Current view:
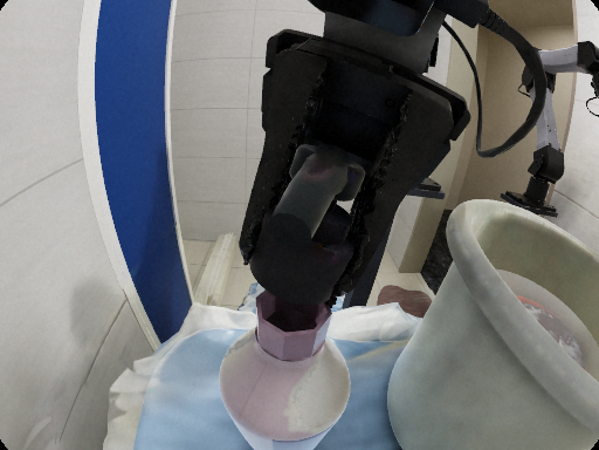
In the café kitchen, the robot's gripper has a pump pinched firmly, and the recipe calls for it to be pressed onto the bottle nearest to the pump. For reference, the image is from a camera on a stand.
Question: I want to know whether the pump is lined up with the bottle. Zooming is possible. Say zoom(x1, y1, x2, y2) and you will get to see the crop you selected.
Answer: zoom(180, 130, 470, 420)
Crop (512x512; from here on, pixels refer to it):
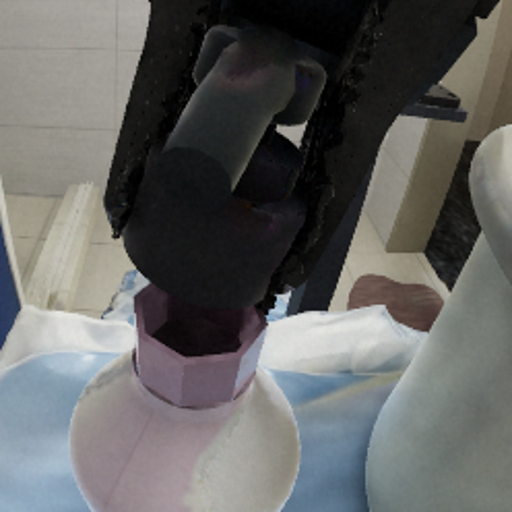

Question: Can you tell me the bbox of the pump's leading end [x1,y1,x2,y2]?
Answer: [122, 203, 274, 310]

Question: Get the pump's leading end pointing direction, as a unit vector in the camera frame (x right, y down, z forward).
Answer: [-0.32, 0.85, 0.42]

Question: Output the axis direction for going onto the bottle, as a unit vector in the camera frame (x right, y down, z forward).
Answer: [-0.09, 0.88, 0.48]

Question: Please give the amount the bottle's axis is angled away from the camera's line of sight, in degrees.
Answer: 43.3°

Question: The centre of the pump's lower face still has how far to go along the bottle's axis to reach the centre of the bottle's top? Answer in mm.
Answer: 7 mm

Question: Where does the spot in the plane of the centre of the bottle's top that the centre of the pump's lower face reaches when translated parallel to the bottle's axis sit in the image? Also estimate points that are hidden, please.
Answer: [198, 276]

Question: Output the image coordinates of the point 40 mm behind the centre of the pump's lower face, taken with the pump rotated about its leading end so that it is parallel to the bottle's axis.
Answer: [221, 38]

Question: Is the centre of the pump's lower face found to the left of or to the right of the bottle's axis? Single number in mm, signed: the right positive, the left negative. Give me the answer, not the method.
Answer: -1

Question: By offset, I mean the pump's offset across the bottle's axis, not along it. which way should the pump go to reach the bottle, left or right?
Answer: right

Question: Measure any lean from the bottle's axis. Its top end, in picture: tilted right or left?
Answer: right

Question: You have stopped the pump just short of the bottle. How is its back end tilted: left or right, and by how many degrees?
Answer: Right, 13.5°

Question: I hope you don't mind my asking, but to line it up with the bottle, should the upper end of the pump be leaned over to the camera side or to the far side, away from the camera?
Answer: Camera side

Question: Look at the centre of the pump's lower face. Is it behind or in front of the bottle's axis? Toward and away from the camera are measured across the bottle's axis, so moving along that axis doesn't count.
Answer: behind

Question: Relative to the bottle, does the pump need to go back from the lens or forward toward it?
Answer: Forward toward the lens, 9 mm.
